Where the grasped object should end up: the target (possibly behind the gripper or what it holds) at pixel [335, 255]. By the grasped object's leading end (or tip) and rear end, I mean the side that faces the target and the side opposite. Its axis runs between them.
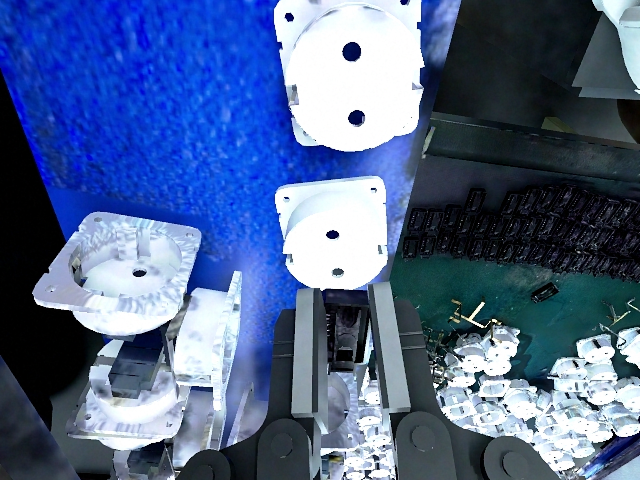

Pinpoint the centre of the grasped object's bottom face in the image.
[343, 325]
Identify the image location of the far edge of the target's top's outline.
[337, 292]
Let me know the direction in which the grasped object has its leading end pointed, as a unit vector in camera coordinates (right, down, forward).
[0.04, -0.54, 0.84]
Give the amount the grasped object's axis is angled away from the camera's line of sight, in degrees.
45°
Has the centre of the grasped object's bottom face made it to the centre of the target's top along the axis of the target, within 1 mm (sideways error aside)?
no
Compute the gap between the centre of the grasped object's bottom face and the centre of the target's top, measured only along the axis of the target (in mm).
26 mm
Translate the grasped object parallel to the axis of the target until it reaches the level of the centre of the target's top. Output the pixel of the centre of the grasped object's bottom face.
[340, 276]
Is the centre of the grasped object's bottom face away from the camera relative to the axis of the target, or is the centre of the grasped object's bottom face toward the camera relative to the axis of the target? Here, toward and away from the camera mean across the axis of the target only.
away
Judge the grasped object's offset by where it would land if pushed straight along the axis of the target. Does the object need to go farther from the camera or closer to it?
Closer to the camera, by 12 mm.
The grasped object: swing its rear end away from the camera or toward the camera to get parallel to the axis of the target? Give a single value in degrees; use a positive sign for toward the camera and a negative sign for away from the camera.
-5
